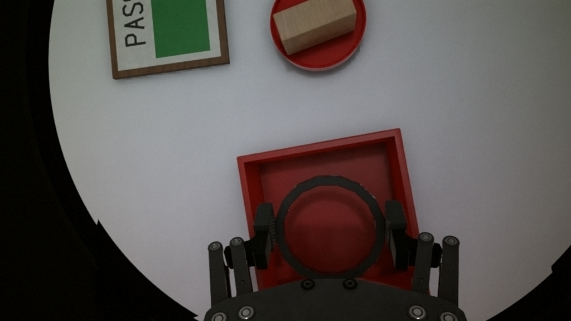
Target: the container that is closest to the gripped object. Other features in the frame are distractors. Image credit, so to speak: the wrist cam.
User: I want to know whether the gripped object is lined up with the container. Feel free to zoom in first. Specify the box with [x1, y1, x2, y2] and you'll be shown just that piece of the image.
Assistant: [150, 31, 440, 321]
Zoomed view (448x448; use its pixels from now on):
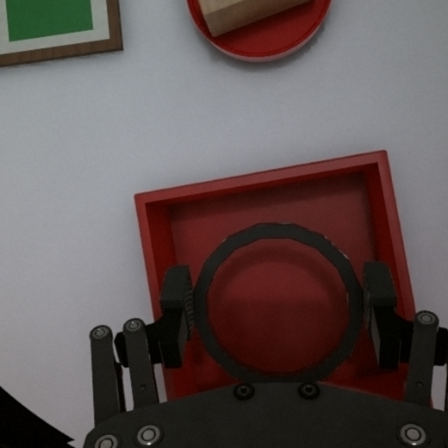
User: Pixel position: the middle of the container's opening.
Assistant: (278, 299)
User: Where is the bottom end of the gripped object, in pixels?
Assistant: (277, 304)
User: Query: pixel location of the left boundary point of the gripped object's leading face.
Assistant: (194, 302)
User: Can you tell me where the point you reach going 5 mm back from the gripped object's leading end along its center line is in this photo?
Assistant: (276, 308)
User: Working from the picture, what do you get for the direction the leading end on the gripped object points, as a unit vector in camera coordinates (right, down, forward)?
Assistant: [0.12, -0.08, 0.99]
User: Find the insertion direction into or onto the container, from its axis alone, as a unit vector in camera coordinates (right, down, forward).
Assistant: [0.13, 0.02, 0.99]
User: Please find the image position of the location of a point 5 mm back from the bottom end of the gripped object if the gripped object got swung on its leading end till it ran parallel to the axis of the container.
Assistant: (276, 306)
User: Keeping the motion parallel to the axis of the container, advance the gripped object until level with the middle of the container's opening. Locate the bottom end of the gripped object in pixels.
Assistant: (277, 300)
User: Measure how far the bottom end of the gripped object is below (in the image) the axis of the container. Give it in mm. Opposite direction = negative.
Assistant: 0.3
